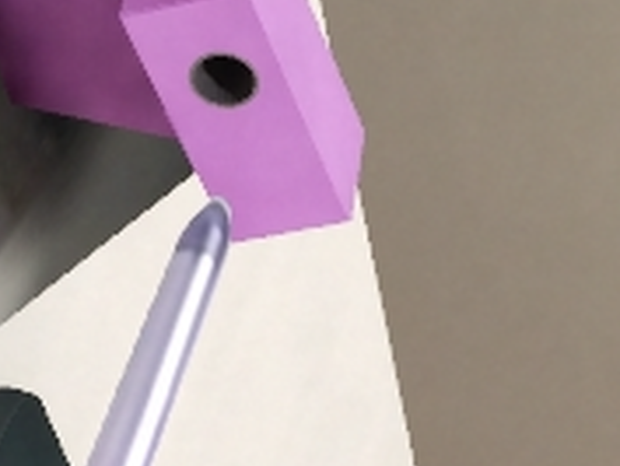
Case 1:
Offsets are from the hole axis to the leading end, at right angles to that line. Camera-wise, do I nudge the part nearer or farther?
nearer

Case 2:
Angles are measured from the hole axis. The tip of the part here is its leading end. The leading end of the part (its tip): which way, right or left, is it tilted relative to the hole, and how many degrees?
Right, 6°

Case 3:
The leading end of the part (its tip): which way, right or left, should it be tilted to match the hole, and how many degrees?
Left, 6°

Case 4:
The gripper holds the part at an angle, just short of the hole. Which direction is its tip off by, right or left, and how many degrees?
Right, 6 degrees

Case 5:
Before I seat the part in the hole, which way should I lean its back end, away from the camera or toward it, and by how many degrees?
Away from the camera, by 9 degrees.

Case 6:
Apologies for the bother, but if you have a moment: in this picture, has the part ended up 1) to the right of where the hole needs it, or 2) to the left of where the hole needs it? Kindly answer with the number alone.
1

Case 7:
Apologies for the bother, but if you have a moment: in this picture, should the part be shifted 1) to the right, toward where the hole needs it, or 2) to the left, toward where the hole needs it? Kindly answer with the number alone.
2

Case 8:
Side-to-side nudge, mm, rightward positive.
-2.3 mm
